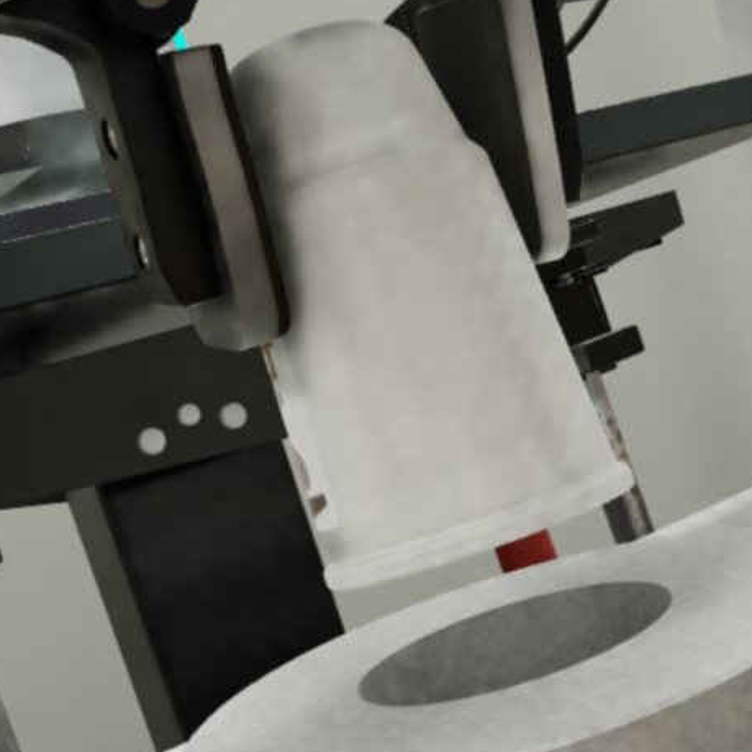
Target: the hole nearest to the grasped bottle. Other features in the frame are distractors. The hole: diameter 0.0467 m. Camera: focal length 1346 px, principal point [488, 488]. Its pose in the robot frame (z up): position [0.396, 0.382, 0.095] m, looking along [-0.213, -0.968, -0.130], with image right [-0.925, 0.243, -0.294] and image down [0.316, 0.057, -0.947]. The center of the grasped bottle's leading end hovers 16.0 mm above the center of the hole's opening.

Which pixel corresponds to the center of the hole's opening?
[513, 639]
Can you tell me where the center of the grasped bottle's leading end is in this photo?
[482, 536]
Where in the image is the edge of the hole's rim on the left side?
[357, 688]
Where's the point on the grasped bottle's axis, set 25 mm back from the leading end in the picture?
[423, 366]
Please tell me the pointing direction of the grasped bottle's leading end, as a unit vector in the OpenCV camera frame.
[0.33, 0.94, 0.05]
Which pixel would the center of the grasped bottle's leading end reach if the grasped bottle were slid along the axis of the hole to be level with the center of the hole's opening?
[515, 642]
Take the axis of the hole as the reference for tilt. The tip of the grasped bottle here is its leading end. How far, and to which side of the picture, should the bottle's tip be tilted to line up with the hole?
2° to the left
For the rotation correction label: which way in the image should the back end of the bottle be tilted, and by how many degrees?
Right, 2°
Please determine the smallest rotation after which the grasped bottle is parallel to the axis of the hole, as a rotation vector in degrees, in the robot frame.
[-5, -1, 0]
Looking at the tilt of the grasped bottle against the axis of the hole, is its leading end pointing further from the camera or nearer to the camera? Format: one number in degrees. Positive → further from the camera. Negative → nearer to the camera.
-4
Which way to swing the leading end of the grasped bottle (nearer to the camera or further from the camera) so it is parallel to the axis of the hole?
Further
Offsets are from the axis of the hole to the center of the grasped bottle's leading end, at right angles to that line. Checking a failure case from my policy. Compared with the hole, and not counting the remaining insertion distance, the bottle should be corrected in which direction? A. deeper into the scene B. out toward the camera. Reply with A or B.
A
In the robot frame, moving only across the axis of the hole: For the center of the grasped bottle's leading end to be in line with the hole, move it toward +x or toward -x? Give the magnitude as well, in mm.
0.4 mm -x
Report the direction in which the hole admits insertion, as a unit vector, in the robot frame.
[0.00, 0.00, -1.00]
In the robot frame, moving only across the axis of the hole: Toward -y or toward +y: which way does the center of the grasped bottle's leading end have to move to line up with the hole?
-y
